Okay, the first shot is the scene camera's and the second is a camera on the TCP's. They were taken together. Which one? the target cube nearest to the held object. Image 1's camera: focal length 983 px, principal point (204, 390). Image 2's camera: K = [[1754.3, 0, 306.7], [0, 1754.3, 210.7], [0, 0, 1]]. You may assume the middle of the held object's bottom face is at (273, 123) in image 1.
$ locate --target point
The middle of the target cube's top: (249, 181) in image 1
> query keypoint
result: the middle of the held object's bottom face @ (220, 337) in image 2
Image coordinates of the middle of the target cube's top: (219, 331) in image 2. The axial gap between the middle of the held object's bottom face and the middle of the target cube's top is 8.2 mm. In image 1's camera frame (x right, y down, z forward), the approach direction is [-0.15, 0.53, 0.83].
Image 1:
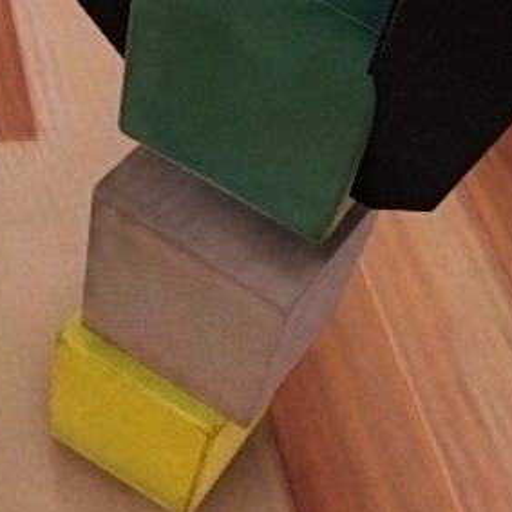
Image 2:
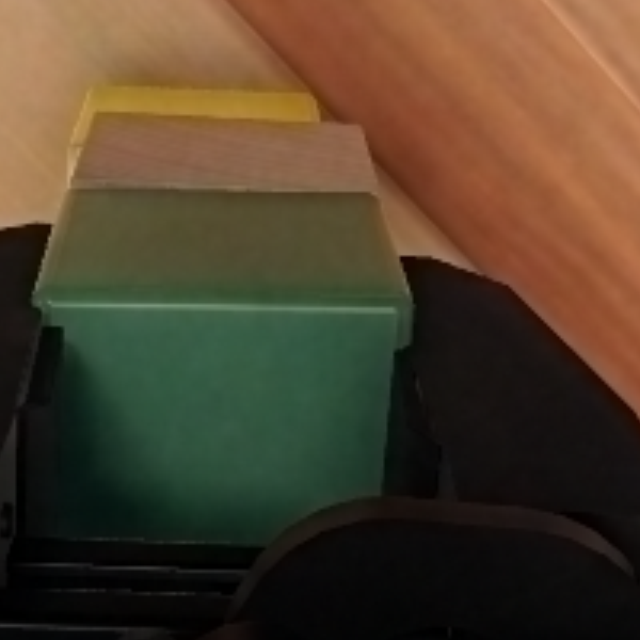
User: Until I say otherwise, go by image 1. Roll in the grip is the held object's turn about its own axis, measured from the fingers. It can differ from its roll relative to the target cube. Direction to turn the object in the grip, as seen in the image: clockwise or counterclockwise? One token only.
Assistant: clockwise
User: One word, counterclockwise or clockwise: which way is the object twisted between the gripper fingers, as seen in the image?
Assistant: counterclockwise
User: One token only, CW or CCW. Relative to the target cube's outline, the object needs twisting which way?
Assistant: CW
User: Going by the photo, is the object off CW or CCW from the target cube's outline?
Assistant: It's off 2° CCW.
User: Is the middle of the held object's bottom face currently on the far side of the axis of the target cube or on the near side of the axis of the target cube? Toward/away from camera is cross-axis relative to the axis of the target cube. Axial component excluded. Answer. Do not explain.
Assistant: far side
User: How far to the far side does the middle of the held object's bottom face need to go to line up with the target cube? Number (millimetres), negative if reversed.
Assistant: -2
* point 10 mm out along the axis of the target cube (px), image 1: (265, 122)
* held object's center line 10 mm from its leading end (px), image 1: (291, 58)
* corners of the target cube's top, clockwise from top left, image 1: (90, 186), (213, 72), (398, 176), (292, 309)
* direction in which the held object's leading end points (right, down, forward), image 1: [-0.16, 0.52, 0.84]
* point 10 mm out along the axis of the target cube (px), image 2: (218, 370)
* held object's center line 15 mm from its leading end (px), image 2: (220, 402)
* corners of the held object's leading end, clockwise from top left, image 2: (61, 183), (382, 189), (369, 482), (64, 480)
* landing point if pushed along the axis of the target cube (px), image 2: (220, 307)
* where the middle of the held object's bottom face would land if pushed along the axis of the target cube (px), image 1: (259, 170)
